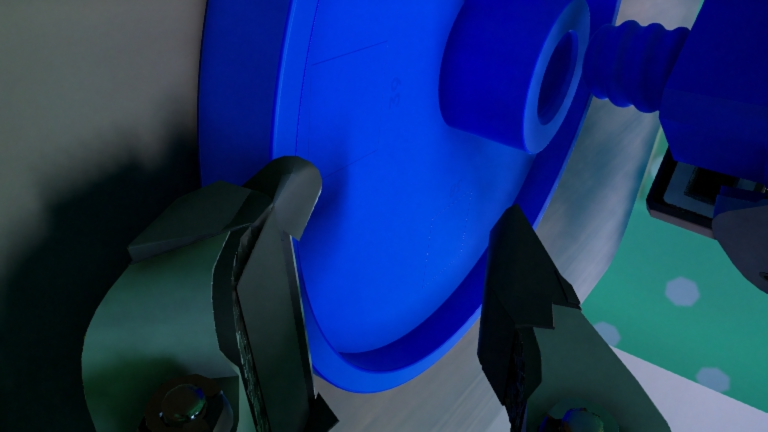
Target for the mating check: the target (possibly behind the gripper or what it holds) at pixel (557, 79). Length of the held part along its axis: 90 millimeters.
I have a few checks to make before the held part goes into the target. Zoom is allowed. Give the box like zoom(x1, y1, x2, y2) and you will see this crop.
zoom(398, 0, 768, 370)
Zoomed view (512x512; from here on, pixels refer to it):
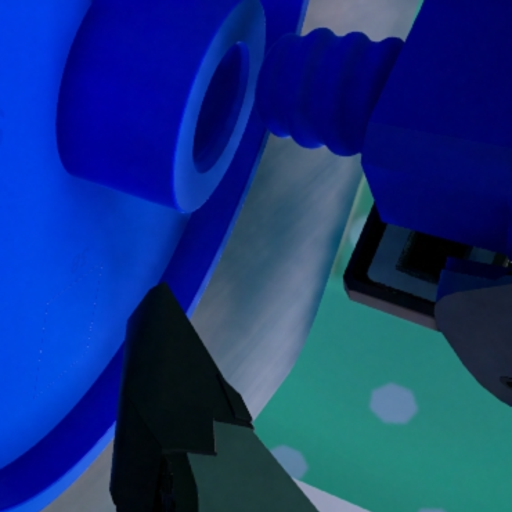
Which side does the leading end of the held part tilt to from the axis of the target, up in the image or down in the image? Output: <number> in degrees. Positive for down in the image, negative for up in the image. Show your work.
Leading end at (272, 79)
30 mm back along its center line: (434, 109)
If it were straight, that would be at (435, 119)
The difference has a component of 8.5 px up in the image
At about 6.0 px/mm, that's 8.5 / 6.0 = 1.4 mm
Its back end leans asin(1.4 / 30) = 3° that way, so its leading end points down in the image
Answer: 3
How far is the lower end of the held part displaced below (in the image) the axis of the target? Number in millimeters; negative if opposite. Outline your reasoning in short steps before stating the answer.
Leading end at (272, 79), target at (221, 109)
Gap along the axis ≈ 7.7 mm
Pushed straight in, it lands at (234, 69)
Its miss has a component of 41.8 px up in the image
Scale that way ≈ 5.28 px/mm
Offset = 41.8 / 5.28 = 7.9 mm
Answer: -7.9
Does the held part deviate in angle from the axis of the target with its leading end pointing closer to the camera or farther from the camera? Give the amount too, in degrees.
farther, 9°
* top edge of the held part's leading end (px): (286, 32)
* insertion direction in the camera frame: [-0.83, -0.34, 0.45]
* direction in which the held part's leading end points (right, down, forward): [-0.75, -0.31, 0.58]
